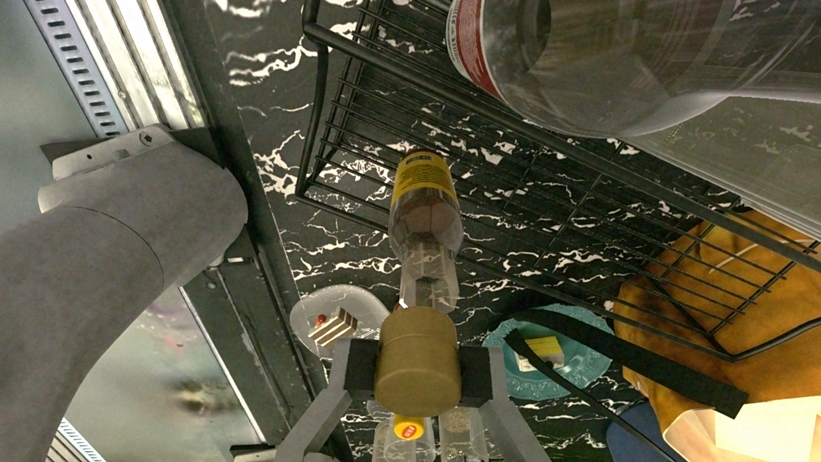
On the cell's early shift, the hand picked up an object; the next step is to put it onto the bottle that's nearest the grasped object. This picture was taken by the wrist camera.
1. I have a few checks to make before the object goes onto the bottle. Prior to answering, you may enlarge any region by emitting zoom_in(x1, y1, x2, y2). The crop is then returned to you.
zoom_in(300, 220, 530, 450)
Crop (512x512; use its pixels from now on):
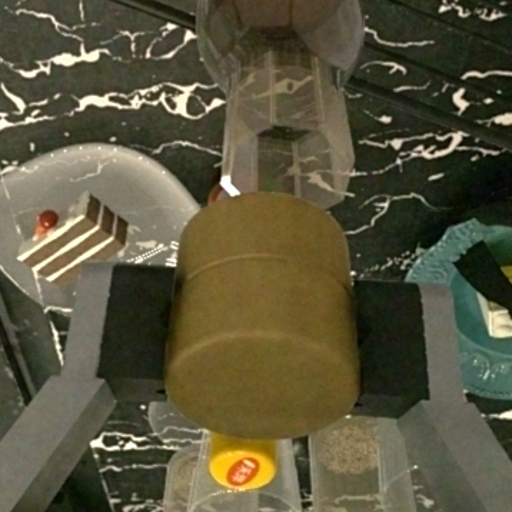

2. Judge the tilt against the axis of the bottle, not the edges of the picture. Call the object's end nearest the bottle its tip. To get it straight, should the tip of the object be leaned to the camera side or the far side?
Lean it 5.4° to the far side.

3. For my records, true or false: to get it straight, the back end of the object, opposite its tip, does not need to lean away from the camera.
True

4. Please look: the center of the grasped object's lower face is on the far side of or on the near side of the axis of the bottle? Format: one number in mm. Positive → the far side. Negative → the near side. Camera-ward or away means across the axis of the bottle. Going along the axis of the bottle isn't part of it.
10.0

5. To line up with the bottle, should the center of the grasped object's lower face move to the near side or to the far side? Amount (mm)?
10.0 mm to the near side

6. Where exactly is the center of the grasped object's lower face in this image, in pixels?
[262, 248]

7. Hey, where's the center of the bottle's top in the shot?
[287, 172]

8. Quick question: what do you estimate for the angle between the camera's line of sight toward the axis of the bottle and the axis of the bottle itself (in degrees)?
39.6

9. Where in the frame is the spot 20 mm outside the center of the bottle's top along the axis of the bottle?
[291, 256]

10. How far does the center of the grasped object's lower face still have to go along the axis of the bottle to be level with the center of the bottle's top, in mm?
8.3 mm

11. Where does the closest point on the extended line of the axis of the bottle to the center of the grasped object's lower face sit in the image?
[288, 204]

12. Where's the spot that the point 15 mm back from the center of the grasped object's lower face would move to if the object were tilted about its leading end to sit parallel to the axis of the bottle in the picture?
[263, 319]

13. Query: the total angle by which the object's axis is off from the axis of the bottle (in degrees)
5.4
